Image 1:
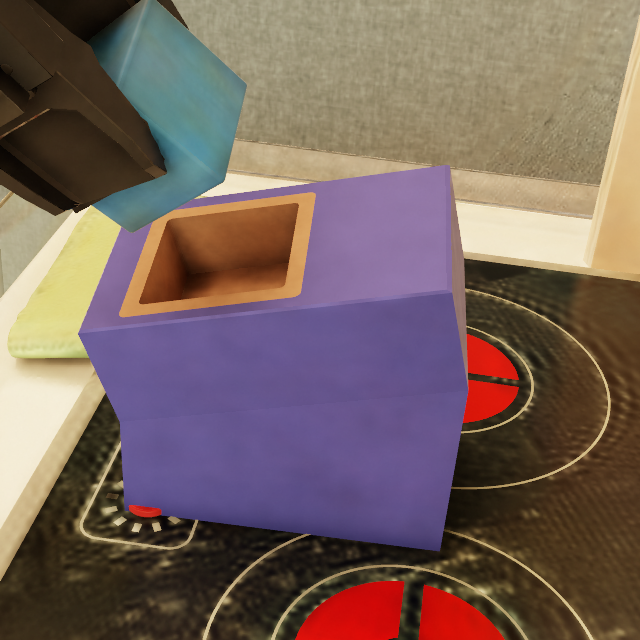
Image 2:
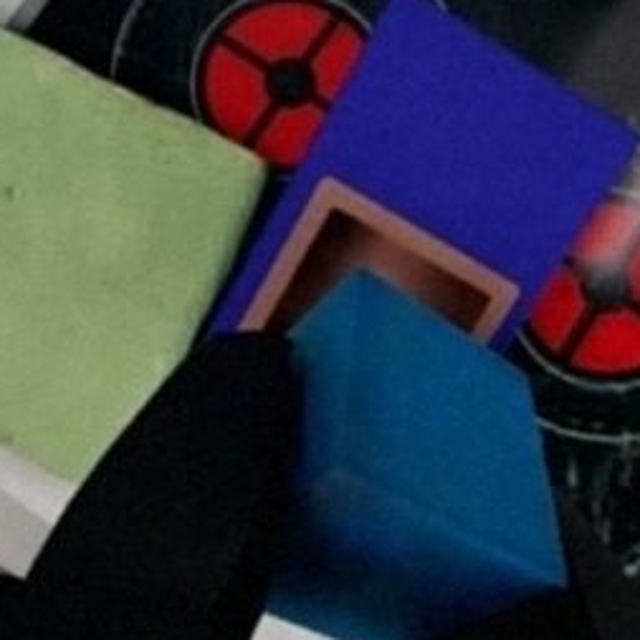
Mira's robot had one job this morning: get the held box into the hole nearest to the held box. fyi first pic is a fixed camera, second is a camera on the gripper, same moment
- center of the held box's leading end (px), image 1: [190, 159]
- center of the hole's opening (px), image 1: [222, 251]
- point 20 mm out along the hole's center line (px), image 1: [198, 180]
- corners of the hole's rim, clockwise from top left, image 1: [167, 219], [300, 201], [284, 288], [137, 304]
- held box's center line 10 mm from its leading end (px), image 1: [156, 132]
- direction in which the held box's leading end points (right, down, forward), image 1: [0.65, 0.50, 0.57]
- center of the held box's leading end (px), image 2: [376, 378]
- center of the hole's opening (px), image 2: [366, 332]
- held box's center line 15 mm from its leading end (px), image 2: [370, 469]
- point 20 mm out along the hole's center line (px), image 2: [371, 364]
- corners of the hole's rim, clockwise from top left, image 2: [332, 203], [494, 298], [397, 448], [241, 365]
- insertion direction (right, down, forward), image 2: [-0.01, -0.22, 0.98]
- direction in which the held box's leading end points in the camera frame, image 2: [0.08, -0.67, 0.74]
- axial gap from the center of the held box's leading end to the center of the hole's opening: 25.7 mm
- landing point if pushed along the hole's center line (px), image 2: [369, 333]
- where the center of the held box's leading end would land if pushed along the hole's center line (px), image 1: [221, 252]
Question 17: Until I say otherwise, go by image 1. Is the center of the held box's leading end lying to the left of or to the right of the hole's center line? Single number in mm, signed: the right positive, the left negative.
-0.2
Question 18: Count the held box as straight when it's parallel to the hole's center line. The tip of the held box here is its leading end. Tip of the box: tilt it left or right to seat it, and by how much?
Left by 30°
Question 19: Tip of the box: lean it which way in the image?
Left
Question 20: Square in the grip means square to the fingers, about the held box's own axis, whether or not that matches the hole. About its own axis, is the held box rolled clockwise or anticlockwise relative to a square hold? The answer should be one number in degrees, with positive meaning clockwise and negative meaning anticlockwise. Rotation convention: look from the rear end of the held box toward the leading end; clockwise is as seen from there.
8
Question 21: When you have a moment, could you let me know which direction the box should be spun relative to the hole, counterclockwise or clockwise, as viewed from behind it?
Counterclockwise
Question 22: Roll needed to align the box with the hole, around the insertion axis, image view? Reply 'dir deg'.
ccw 9
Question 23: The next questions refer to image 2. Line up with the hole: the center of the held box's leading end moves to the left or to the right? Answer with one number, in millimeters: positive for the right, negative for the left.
-0.5
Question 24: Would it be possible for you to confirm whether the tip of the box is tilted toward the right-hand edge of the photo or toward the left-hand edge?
It is tilted toward the right-hand edge.
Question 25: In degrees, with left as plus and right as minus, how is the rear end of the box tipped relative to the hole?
+5°
